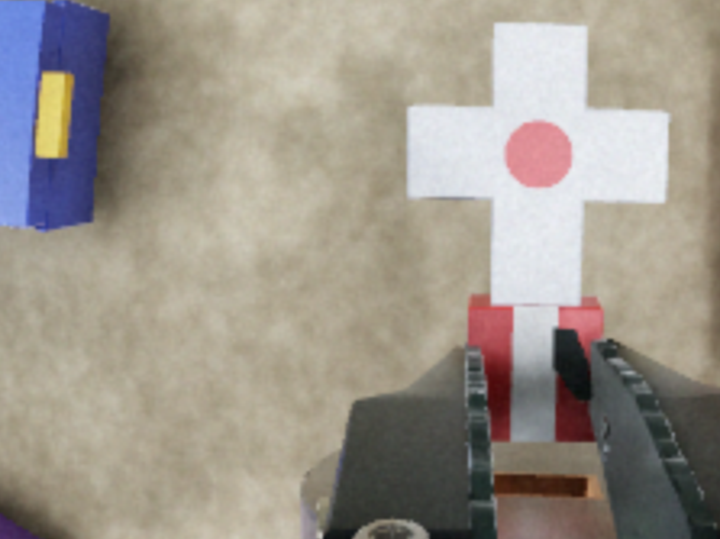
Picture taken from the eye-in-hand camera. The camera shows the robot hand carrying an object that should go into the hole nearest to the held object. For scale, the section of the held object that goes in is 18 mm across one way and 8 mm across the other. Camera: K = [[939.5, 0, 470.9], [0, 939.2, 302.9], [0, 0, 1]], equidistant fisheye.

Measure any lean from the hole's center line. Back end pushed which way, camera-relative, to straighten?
Away from the camera.
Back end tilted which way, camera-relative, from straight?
Toward the camera.
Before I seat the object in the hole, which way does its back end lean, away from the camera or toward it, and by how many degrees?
Toward the camera, by 5 degrees.
